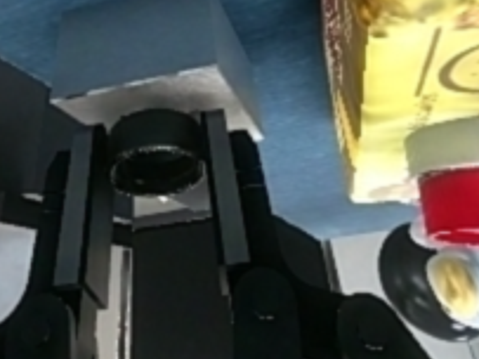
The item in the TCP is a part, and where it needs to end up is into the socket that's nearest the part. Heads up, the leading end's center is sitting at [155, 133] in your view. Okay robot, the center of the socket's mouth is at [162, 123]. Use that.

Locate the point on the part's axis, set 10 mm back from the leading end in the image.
[156, 167]

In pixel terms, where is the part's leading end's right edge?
[202, 130]

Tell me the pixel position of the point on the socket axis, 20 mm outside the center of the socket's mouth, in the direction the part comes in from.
[164, 194]

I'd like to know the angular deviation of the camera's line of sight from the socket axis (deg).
69.8

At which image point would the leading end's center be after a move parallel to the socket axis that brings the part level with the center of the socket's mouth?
[155, 113]

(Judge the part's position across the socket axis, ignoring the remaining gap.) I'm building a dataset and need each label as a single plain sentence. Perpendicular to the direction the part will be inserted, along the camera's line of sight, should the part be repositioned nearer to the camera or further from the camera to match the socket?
It should be repositioned further from the camera.

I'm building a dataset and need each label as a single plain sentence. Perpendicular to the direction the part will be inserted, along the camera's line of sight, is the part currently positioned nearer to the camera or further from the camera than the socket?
It is positioned nearer to the camera.

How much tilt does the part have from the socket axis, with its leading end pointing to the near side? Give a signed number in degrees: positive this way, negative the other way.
-11.8

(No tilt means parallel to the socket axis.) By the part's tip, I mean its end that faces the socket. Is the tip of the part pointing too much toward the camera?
No

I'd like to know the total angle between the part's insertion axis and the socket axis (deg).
11.8
